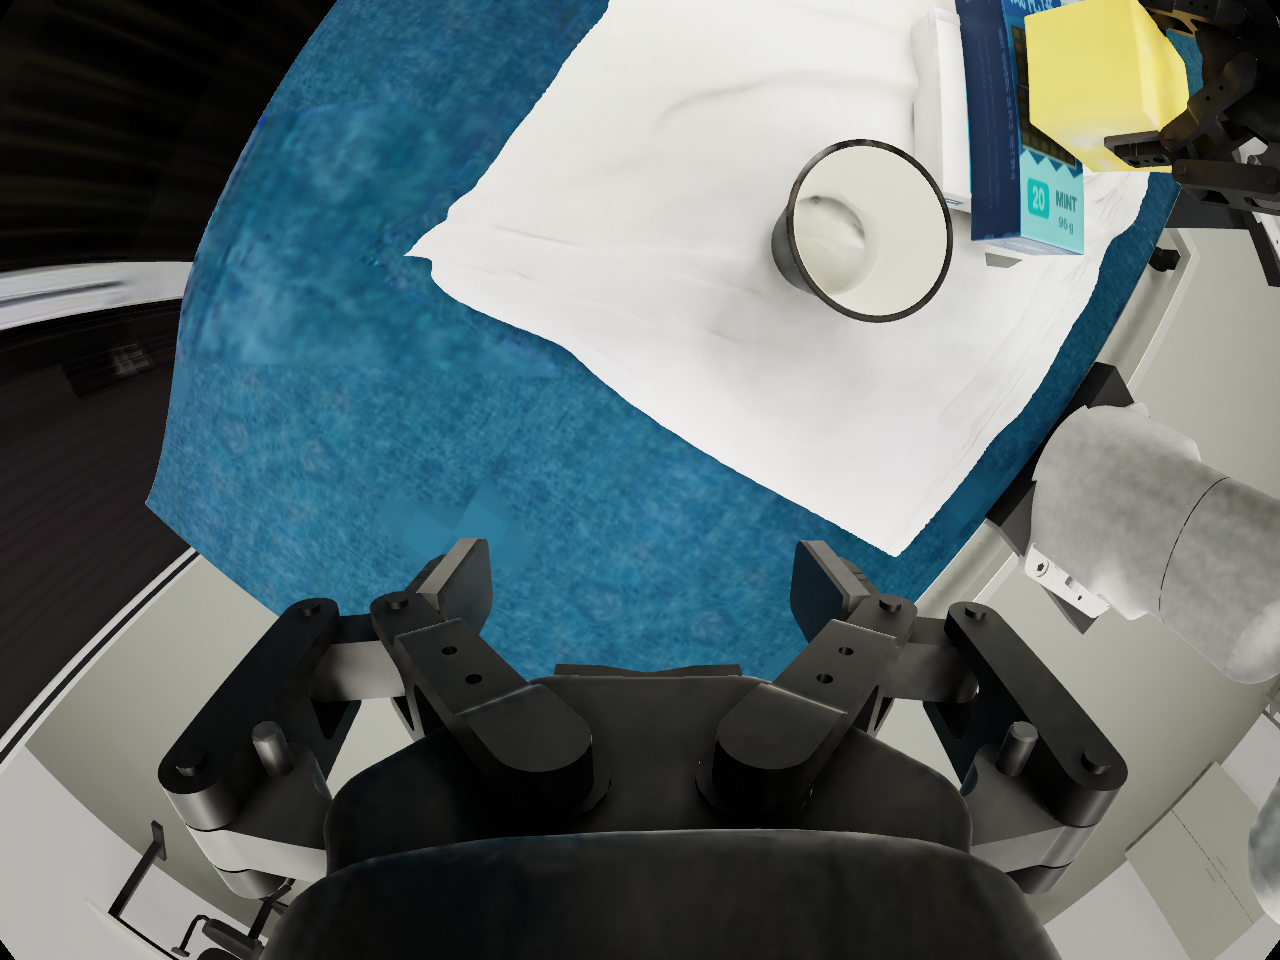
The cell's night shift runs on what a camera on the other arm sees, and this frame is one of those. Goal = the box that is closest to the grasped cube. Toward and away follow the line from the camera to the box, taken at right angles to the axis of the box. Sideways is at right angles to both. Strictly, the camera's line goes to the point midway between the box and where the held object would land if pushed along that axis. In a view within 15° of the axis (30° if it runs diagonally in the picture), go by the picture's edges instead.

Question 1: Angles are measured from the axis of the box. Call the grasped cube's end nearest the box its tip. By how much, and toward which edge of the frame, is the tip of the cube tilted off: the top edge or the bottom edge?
8° toward the top edge

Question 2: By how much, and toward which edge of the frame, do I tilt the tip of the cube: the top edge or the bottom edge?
8° toward the bottom edge

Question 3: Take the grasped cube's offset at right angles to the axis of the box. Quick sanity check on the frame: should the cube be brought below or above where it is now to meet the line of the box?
Above

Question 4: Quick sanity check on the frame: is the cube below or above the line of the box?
Below

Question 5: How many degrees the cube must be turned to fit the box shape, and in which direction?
6° counterclockwise

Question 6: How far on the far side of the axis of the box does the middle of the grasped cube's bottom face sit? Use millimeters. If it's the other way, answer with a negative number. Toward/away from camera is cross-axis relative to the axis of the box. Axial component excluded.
0.2

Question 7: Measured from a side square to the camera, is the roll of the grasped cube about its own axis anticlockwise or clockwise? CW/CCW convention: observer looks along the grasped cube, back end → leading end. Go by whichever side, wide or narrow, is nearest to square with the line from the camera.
Clockwise

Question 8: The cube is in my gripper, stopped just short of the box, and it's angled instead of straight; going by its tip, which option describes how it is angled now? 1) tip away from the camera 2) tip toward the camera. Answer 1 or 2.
2
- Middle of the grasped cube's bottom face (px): (1062, 95)
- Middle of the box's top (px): (1047, 93)
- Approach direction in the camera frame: [-0.01, -0.33, 0.94]
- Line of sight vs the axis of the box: 48°
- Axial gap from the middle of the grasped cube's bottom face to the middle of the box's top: 10.7 mm
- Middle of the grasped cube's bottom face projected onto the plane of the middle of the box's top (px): (1050, 99)
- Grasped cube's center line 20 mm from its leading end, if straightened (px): (1084, 87)
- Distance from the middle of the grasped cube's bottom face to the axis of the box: 3.8 mm
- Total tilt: 15°
